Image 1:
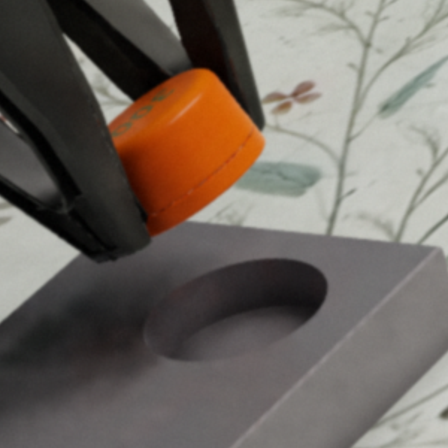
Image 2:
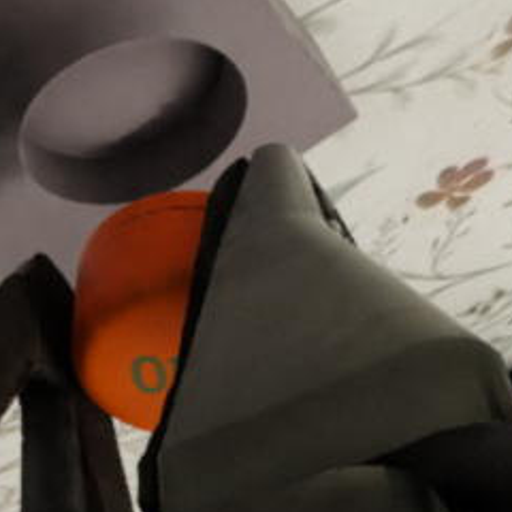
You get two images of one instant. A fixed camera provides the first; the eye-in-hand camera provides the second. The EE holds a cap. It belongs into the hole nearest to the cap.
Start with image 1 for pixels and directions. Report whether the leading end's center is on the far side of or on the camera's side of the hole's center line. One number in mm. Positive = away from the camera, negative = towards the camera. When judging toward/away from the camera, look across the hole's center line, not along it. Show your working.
Image 1: leading end at x=199, y=188, hole at x=235, y=309
Image 2: leading end at x=188, y=277, hole at x=135, y=127
Let g be the gap along the axis, d the offset away from image 1's camera, and s the offset to the right in image 1
s ≈ 0.6 mm
In image 1 it looks 23.3 mm out along the axis: 0.89 g + 0.47 d = 23.3
In image 2 it looks 22.0 mm out along the axis: 0.75 g - 0.59 d + 0.29 s = 22.0
Solving: g = 27.4 mm, d = -2.2 mm
Final answer: -2.2
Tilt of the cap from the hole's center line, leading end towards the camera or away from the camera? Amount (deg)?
towards, 12°
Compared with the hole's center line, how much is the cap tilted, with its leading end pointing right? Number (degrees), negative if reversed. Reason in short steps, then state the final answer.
Leading end at x=199, y=188
10 mm back along its center line: x=168, y=145
If it were straight, that would be at x=184, y=141
The difference has a component of 17.5 px left
At about 5.44 px/mm, that's 17.5 / 5.44 = 3.2 mm
Its tail end leans asin(3.2 / 10) = 19° that way, so its leading end points right
Final answer: 19
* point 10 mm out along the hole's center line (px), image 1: x=220, y=264
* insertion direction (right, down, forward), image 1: [0.29, 0.84, 0.45]
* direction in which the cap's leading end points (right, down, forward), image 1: [0.59, 0.77, 0.24]
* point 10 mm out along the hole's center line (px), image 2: x=152, y=175
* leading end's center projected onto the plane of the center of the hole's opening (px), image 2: x=136, y=136
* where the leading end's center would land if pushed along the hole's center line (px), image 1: x=239, y=312
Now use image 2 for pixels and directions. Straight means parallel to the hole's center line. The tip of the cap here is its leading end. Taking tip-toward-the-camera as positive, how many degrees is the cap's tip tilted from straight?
-19 degrees
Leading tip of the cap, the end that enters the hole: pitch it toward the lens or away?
Toward the lens
